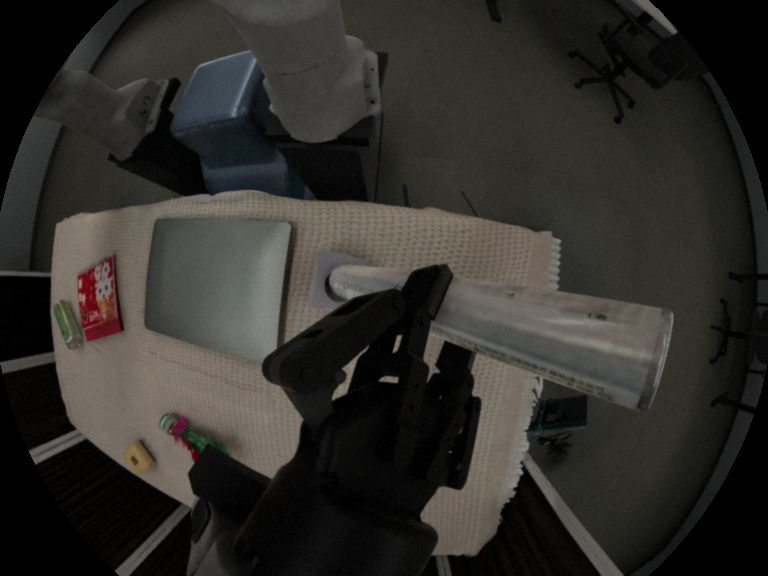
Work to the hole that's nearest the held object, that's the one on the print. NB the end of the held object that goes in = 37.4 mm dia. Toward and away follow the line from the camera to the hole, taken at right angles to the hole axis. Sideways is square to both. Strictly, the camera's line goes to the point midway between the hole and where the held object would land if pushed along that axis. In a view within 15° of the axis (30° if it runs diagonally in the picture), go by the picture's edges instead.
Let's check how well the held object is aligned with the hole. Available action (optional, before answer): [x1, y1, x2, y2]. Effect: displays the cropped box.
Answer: [300, 210, 400, 310]
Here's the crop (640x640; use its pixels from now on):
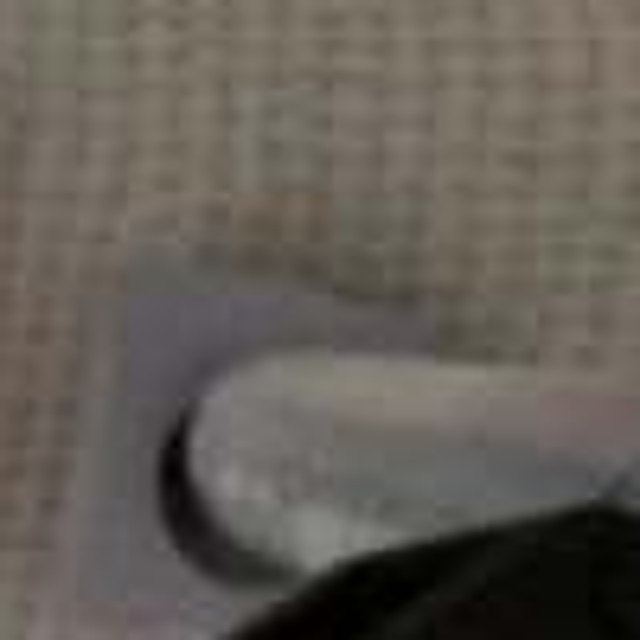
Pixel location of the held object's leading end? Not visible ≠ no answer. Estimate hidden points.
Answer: (279,449)
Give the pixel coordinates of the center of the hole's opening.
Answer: (255,489)
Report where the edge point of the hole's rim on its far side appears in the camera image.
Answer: (339,450)
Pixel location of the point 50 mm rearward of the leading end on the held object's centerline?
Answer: (390,478)
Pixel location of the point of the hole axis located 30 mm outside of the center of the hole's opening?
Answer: (312,464)
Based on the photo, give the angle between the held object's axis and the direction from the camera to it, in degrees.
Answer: 21°
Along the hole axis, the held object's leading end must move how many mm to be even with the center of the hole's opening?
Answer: Can't tell exactly at this size: probably 0 to 32 mm. A closer look would help.
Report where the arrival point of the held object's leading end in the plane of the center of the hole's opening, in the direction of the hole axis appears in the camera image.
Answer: (264,456)
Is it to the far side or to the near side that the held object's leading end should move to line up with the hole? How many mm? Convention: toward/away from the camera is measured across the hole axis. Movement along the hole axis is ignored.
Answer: Near side, 4.4 mm
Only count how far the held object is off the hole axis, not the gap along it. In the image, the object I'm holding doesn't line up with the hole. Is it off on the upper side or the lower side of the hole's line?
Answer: upper
